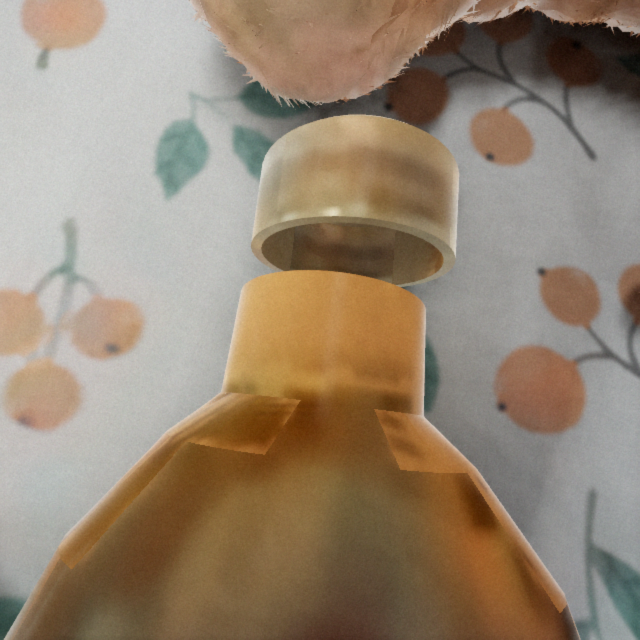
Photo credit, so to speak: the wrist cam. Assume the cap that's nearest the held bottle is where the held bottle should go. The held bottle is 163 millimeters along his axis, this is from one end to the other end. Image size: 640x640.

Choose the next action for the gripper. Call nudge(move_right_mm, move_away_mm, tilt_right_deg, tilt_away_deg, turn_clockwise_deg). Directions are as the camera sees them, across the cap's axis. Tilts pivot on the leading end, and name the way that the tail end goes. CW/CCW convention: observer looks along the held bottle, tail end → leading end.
nudge(2.7, 1.6, 0, 8, 0)
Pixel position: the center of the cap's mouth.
x=349, y=263
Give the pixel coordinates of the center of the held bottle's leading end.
x=331, y=309
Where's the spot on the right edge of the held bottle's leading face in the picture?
x=421, y=318
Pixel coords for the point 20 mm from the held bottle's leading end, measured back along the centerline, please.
x=319, y=415
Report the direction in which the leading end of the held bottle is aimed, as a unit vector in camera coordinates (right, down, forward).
[0.11, -0.95, 0.28]
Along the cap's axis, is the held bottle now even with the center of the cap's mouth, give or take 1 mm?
no
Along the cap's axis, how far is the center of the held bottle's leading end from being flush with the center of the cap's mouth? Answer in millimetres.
10 mm
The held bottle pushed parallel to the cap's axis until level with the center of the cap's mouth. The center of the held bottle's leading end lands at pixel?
x=336, y=259
